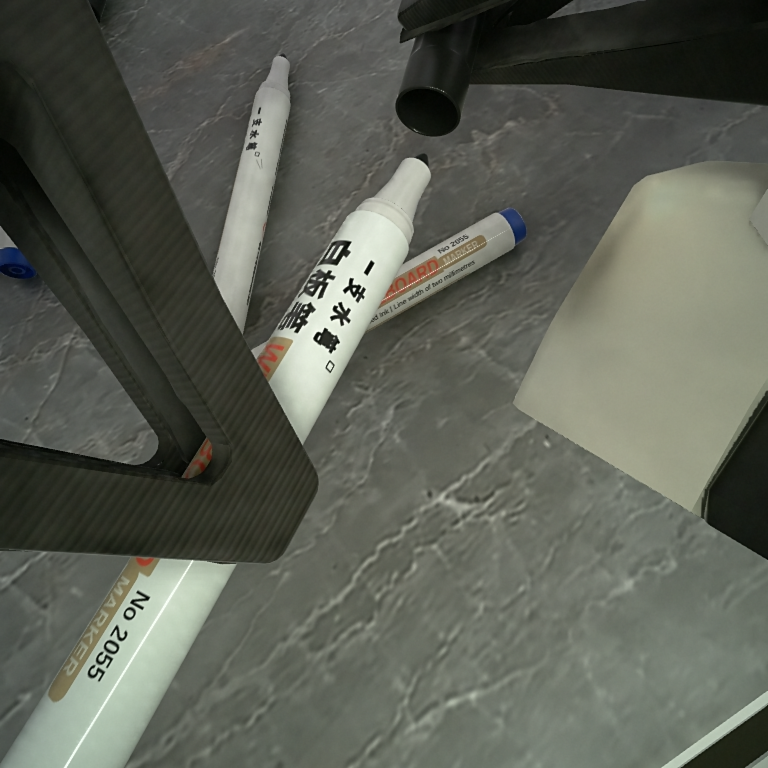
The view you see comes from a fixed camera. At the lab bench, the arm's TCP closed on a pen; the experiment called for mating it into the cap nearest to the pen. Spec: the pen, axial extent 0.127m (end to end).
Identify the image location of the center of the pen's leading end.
(425, 155)

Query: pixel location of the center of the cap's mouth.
(427, 113)

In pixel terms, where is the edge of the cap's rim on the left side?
(399, 104)

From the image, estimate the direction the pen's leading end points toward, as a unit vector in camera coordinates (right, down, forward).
[0.42, -0.82, 0.38]

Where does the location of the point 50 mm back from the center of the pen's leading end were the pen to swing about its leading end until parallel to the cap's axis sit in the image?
(365, 377)

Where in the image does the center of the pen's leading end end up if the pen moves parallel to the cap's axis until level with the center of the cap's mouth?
(433, 123)

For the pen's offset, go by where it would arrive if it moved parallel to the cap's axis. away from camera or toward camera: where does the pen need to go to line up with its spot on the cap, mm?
toward camera, 2.3 mm

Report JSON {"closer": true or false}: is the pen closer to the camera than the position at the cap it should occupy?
{"closer": false}

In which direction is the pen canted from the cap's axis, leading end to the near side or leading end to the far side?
Far side

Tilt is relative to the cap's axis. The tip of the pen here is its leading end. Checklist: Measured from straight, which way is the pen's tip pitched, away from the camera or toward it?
The tip is pitched 7° away from the camera.

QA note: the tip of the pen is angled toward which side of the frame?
Right

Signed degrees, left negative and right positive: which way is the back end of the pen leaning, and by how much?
-12°

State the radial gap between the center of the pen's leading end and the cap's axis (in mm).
3.0 mm
